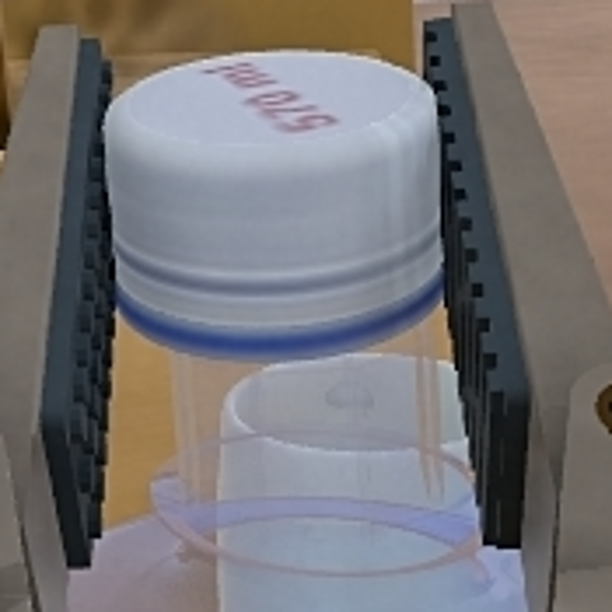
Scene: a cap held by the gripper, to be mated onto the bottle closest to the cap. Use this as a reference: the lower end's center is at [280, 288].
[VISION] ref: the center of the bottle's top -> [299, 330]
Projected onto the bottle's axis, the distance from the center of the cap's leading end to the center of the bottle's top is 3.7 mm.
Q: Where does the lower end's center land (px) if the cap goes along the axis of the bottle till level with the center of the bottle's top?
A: [282, 322]
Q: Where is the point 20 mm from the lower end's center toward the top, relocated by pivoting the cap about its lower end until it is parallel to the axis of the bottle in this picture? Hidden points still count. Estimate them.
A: [267, 96]
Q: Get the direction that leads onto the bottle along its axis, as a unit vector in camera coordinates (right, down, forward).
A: [0.07, 0.97, 0.21]
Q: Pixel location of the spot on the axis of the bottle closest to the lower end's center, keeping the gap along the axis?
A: [297, 295]
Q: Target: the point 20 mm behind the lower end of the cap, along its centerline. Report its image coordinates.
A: [269, 103]
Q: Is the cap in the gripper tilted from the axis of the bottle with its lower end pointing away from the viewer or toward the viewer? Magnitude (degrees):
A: Away, 8 degrees
